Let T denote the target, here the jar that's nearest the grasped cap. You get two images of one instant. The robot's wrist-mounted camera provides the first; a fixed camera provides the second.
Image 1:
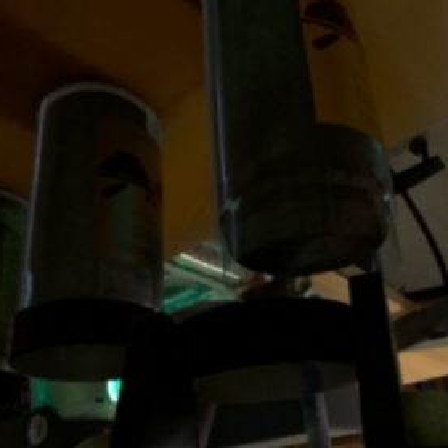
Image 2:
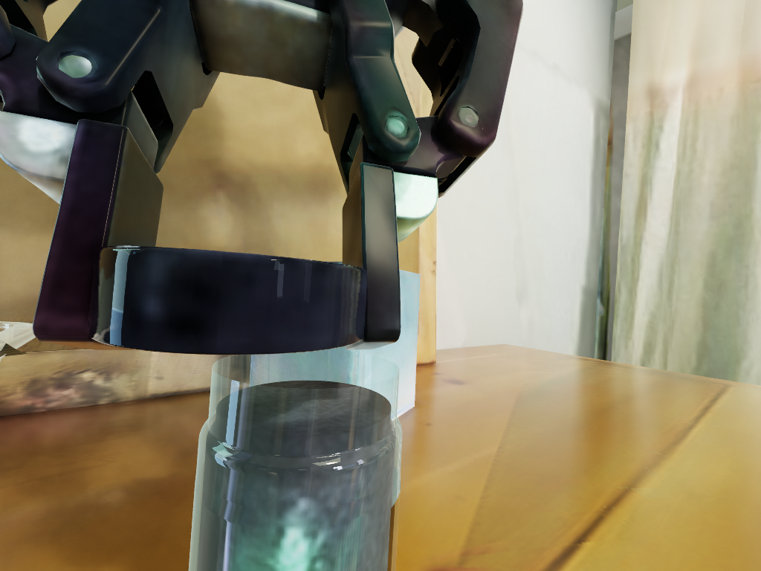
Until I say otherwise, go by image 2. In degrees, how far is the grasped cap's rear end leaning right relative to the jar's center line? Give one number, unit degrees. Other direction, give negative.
0
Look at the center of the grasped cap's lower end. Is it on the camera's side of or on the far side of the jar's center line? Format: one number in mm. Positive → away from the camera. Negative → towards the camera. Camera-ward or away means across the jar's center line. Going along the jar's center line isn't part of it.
-8
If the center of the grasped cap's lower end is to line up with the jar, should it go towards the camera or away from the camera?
Away
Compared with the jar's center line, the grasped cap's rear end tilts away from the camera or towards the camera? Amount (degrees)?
Towards, 1°
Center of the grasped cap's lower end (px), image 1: (268, 330)
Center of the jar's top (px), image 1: (308, 243)
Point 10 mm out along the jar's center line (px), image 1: (313, 283)
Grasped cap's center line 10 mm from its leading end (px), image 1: (272, 372)
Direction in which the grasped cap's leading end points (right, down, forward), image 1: [-0.11, -0.93, 0.35]
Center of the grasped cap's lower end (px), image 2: (245, 331)
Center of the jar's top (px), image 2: (308, 401)
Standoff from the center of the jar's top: 16 mm
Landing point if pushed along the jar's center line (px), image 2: (238, 418)
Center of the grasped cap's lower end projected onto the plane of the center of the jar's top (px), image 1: (263, 268)
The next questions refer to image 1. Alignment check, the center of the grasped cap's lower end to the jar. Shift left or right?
Right
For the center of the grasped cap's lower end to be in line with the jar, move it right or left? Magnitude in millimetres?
Right, 11 mm
